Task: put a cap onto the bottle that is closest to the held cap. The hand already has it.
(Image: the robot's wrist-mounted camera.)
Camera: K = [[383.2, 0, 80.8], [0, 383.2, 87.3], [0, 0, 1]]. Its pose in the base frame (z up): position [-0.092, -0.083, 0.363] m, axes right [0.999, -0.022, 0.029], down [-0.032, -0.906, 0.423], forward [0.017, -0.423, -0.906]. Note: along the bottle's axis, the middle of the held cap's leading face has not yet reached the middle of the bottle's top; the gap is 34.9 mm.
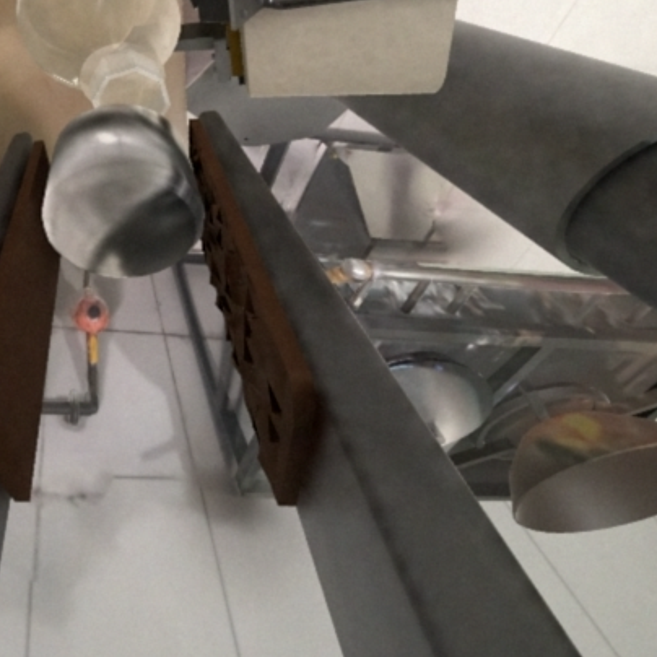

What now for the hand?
Tilt the cap's tail end 6° right and 3° closer to the camera, pivoting on its leading end. Shift the cap 0.70 cm right and 0.60 cm farther from the camera. Then push it straight on.
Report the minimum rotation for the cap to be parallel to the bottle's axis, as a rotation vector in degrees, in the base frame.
[-4, 5, 0]
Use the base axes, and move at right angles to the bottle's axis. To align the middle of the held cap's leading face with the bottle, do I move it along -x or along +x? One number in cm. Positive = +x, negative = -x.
0.82
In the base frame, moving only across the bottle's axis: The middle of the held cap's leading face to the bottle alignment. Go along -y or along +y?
-y
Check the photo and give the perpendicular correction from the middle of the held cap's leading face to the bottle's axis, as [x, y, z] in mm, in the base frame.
[8.2, -4.1, 0.0]
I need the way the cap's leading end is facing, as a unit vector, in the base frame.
[0.08, 0.08, -0.99]
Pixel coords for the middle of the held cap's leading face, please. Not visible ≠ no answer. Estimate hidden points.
(119, 160)
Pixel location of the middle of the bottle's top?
(131, 103)
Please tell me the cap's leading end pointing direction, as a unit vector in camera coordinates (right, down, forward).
[0.05, -0.49, 0.87]
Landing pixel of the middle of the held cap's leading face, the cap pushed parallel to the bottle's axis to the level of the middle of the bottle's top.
(105, 92)
